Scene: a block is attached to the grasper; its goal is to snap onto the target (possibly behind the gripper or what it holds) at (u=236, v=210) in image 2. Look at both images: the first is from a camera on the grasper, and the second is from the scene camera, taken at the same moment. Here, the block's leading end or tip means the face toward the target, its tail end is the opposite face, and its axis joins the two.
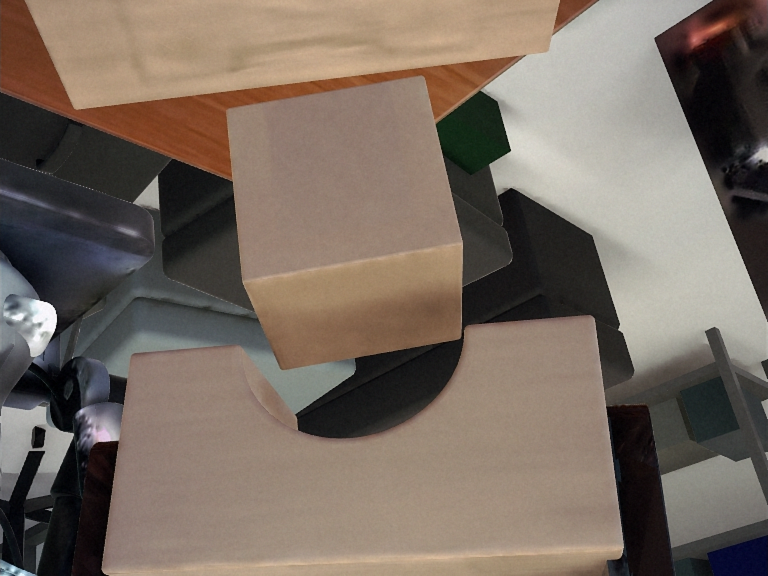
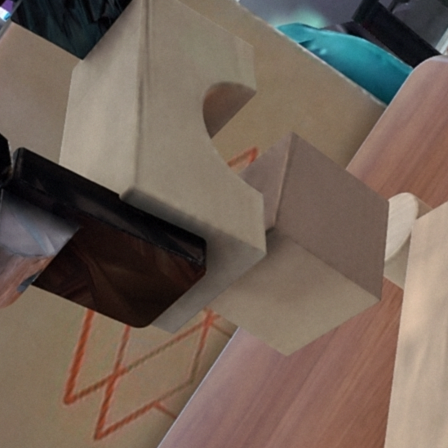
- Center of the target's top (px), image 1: (363, 315)
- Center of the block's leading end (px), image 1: (373, 375)
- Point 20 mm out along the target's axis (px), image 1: (385, 448)
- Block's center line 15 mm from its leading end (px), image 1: (373, 479)
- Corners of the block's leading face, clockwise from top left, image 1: (127, 351), (595, 312), (591, 395), (205, 423)
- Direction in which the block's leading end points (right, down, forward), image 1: [-0.01, -0.89, 0.46]
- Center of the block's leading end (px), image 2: (216, 182)
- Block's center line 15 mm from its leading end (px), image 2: (156, 150)
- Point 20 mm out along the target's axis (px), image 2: (160, 159)
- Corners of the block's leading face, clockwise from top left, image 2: (255, 46), (268, 255), (173, 337), (178, 127)
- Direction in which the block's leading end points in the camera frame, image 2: [0.78, 0.41, 0.47]
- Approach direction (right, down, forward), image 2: [0.77, 0.52, 0.36]
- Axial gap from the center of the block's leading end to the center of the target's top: 7.9 mm
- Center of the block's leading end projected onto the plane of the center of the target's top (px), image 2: (246, 202)
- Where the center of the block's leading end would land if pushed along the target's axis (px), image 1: (365, 325)
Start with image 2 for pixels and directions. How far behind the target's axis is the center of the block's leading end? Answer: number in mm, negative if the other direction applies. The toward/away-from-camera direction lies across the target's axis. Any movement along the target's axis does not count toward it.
-2.3
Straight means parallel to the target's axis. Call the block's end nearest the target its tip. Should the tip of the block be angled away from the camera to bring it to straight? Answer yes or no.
no
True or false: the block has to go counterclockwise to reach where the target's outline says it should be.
False.
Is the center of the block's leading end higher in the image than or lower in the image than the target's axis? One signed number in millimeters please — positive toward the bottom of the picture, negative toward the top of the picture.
-2.5
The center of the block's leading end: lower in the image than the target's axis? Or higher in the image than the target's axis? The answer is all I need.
Higher
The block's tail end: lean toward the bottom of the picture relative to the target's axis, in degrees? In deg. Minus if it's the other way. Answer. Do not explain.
+6
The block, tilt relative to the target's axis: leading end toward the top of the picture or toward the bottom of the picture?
Up
